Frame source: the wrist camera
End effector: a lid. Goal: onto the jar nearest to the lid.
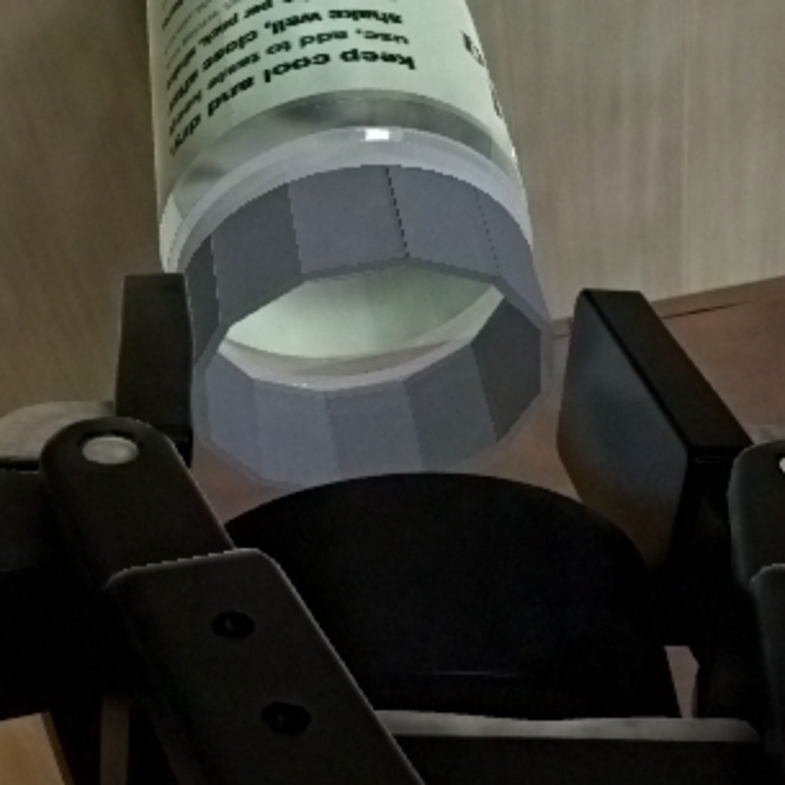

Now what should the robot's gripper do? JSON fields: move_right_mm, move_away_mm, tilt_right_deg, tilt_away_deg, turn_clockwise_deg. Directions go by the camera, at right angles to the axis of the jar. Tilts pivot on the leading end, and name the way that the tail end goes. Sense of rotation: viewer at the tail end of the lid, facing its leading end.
{"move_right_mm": 1.7, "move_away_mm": 0.4, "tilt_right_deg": 4, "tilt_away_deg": -1, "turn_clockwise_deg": 0}
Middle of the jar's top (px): [372, 387]
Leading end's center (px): [400, 610]
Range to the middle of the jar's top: 17.3 cm
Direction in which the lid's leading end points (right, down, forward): [0.01, -0.70, 0.72]
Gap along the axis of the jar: 0.0288 m
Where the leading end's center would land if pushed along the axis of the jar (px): [357, 387]
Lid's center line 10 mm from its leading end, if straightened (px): [417, 703]
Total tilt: 4 deg
